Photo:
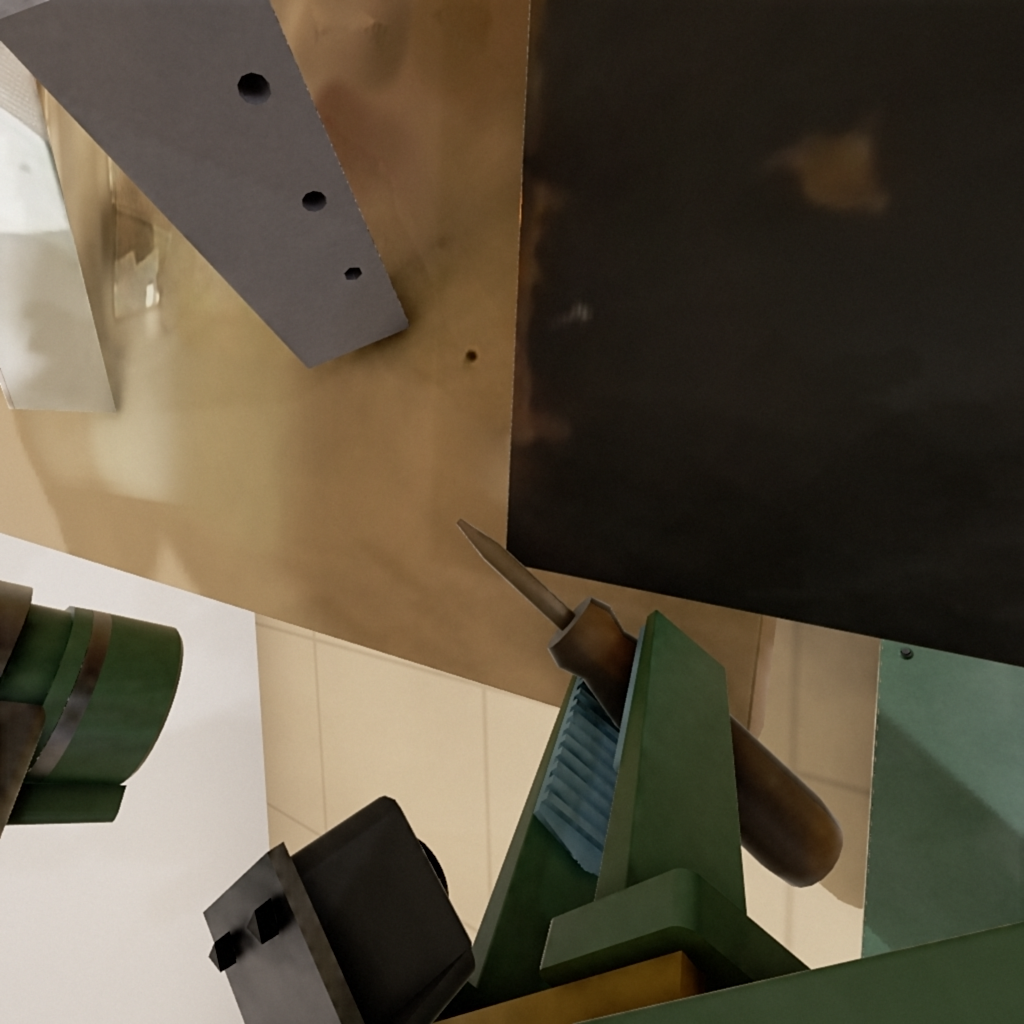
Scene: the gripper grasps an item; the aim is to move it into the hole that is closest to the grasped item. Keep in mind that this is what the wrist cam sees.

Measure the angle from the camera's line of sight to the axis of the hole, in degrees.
46°
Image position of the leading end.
(458,520)
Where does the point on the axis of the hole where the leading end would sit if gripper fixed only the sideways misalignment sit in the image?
(446,520)
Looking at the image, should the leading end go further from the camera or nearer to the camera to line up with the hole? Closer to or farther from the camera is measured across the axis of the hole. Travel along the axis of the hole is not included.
nearer
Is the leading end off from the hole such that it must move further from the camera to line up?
no
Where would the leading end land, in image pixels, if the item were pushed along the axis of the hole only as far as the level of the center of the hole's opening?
(330,215)
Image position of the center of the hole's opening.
(314,201)
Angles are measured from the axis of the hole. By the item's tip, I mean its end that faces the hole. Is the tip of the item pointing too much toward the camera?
Yes
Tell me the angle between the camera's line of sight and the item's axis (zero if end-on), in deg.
83°
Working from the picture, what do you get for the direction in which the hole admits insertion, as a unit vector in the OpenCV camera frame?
[-0.40, -0.90, 0.17]
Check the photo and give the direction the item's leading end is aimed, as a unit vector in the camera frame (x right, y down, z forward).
[-0.74, -0.67, 0.06]
